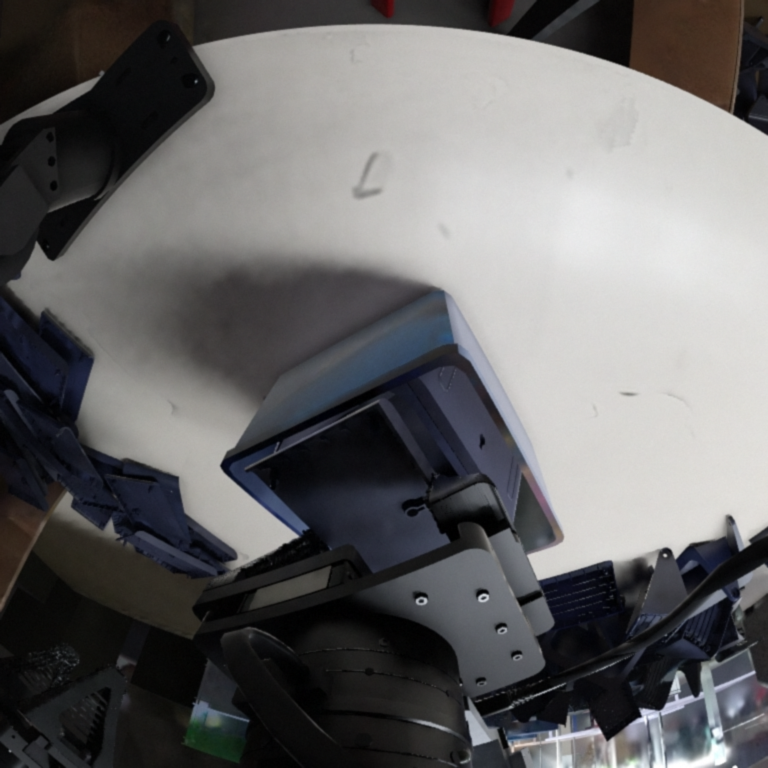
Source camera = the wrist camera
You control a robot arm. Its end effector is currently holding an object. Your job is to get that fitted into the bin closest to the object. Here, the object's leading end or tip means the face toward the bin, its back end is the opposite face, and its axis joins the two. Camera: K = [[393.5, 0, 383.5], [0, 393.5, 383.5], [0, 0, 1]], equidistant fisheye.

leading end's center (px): [381, 515]
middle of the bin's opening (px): [403, 513]
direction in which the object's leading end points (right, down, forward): [-0.11, -0.47, 0.87]
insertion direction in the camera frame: [0.10, -0.58, 0.81]
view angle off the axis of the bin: 55°
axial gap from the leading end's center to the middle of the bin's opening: 15.4 mm
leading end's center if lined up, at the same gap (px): [402, 535]
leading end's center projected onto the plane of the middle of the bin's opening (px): [384, 493]
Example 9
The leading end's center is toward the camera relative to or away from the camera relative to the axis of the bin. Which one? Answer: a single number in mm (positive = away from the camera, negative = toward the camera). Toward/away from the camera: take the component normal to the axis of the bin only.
-17.9
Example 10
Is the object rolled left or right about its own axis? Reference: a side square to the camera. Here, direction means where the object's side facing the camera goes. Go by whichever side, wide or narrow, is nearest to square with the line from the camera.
left
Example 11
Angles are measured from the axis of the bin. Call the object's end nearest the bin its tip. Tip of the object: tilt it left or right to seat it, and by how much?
Right by 12°
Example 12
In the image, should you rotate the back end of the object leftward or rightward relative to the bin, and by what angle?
Leftward, 12°
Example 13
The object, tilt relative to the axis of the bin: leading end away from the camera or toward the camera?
away
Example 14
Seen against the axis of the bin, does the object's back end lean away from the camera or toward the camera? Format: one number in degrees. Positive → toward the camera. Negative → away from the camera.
+8
